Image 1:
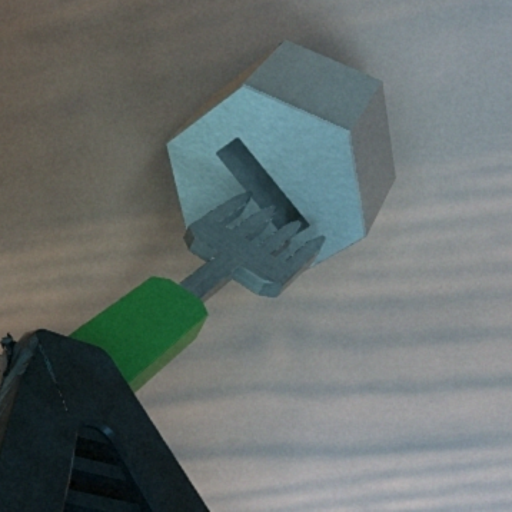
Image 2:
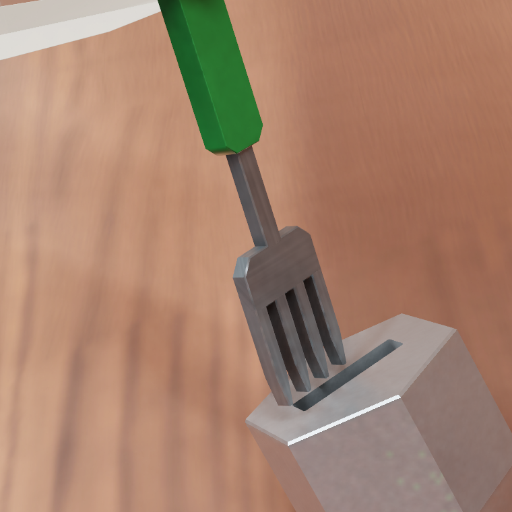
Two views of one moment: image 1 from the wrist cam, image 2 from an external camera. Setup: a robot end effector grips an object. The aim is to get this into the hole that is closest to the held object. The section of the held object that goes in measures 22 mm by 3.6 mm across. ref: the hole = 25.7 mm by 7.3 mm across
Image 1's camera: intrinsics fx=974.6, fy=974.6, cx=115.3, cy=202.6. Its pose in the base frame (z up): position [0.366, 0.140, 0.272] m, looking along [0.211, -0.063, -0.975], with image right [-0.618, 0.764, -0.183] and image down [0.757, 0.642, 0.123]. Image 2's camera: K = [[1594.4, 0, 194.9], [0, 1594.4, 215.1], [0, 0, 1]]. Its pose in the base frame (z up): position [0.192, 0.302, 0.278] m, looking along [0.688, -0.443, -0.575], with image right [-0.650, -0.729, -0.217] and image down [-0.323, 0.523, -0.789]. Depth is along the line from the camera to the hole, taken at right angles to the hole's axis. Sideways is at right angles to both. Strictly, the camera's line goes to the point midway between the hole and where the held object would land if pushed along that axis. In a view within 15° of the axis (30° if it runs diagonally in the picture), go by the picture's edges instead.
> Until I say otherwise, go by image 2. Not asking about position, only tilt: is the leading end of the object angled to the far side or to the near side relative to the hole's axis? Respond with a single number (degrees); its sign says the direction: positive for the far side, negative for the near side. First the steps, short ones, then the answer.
If it were straight, the object would be seen about 70° from end-on
It's seen about 69° from end-on
Its rear end leans 70 - 69 = 1° to the near side, so its leading end points to the far side
So: 1
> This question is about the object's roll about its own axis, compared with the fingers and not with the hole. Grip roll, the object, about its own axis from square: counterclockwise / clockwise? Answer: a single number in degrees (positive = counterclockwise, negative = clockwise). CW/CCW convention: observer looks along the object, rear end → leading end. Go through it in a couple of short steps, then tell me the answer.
Across its leading end, its midline runs from (306, 384) to (319, 384)
Square in the fingers, that would run from (308, 382) to (317, 385)
So it's rolled about 20° counterclockwise
So: 20
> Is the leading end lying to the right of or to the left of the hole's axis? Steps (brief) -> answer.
Leading end at (313, 384), hole at (347, 374)
Gap along the axis ≈ 2.9 mm
Pushed straight in, it lands at (319, 395)
Its miss has a component of 35.0 px left
Scale that way ≈ 4.83 px/mm
Offset = 35.0 / 4.83 = 7.2 mm
So: left
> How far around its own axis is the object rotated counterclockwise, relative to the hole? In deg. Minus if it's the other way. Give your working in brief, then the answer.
Across its leading end, its midline runs from (306, 384) to (319, 384)
Matched to the hole, that would run from (309, 382) to (316, 386)
So it's rolled about 27° counterclockwise
So: 27
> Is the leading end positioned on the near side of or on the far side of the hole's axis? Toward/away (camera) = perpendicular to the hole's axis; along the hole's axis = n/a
near side
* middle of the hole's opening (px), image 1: (262, 189)
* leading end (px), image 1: (284, 219)
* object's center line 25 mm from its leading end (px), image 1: (239, 254)
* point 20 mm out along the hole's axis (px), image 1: (231, 230)
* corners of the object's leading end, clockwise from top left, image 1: (248, 189), (327, 237), (320, 250), (242, 202)
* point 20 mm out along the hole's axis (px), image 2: (303, 293)
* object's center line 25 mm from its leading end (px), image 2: (277, 273)
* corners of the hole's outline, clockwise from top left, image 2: (291, 405), (388, 338), (403, 343), (304, 411)
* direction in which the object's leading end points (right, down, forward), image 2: [0.30, 0.92, 0.24]
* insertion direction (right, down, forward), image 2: [0.48, 0.85, 0.22]
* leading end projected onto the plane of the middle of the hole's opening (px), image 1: (287, 213)
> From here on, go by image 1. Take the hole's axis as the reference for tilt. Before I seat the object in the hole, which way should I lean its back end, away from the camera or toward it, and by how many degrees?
Away from the camera, by 7 degrees.
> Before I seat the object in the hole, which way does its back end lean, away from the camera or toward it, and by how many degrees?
Toward the camera, by 7 degrees.
